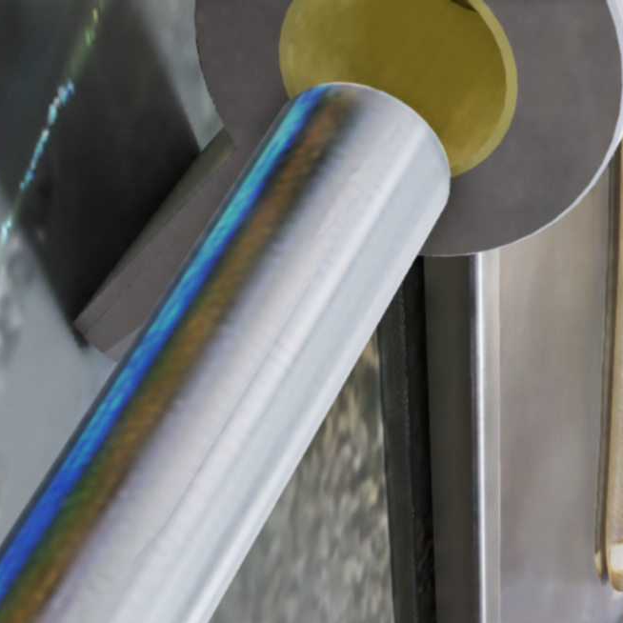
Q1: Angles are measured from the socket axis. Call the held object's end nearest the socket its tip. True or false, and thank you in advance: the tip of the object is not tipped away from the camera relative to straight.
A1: True

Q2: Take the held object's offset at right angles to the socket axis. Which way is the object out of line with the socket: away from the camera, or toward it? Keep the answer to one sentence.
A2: It is out of line away from the camera.

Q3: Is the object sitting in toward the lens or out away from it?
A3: out

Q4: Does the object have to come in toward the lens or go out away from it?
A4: in

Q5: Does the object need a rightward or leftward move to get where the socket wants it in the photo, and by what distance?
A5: Leftward, 2.5 mm
